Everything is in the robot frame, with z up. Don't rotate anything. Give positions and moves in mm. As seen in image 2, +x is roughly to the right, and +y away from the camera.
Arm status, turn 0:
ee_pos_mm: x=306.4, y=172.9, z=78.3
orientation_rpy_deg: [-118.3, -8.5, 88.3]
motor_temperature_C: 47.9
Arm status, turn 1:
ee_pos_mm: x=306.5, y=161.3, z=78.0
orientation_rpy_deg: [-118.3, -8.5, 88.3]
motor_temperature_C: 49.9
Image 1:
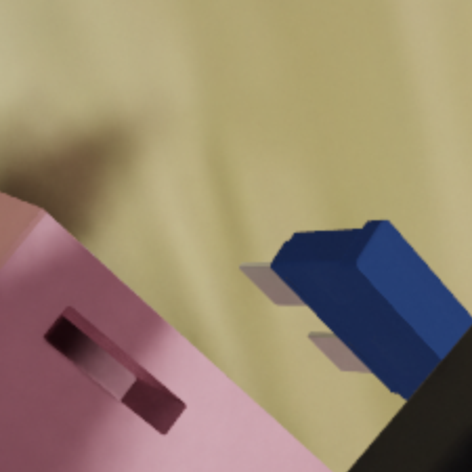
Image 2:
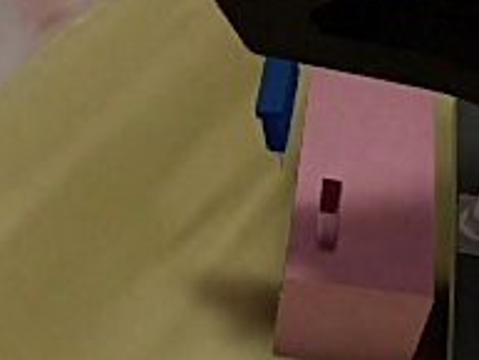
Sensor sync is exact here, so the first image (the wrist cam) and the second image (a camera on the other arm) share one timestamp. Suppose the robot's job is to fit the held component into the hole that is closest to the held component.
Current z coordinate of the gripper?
78.0 mm
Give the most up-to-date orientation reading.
[-118.3, -8.5, 88.3]
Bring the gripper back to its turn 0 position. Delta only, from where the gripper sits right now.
x=-0.1, y=11.6, z=0.3
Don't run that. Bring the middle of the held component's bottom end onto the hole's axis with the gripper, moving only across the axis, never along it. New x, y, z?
x=316.4, y=168.8, z=78.0
